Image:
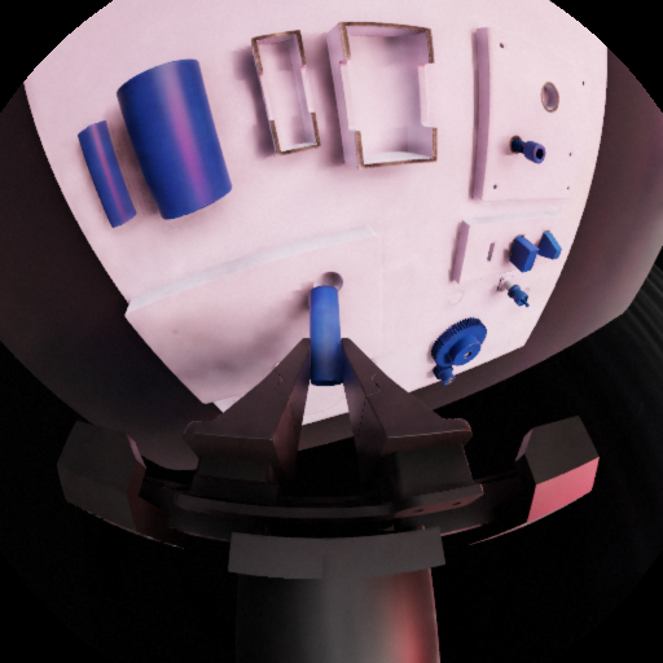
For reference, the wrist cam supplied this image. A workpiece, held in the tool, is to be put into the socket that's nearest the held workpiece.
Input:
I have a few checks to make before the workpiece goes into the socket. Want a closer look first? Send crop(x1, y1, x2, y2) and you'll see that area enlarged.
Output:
crop(240, 220, 420, 400)
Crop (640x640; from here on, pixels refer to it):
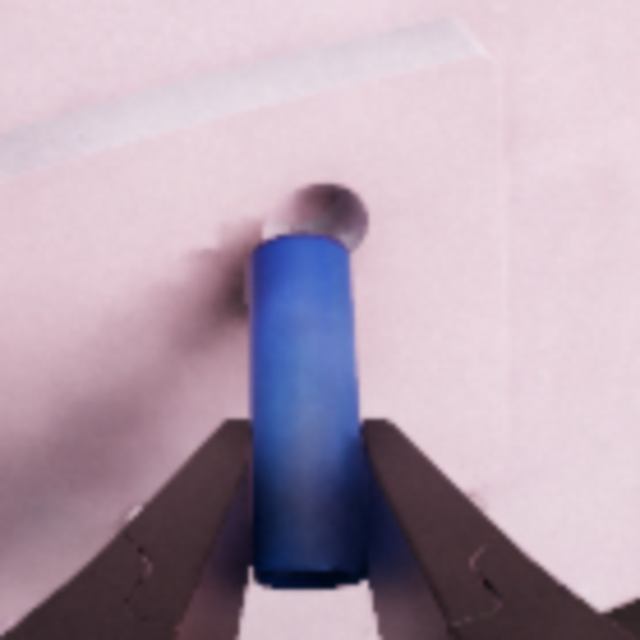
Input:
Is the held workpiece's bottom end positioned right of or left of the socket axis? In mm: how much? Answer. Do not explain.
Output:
4.0 mm left
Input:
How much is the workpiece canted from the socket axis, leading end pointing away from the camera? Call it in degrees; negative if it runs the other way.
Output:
-18
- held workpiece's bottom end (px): (299, 256)
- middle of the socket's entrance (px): (316, 229)
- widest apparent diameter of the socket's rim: 107 px
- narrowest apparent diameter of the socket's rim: 83 px
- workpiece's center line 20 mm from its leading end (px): (303, 378)
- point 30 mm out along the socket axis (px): (370, 359)
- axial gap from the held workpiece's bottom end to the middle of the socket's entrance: 5.8 mm
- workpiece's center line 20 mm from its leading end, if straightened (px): (333, 345)
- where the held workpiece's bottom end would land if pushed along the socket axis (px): (290, 234)
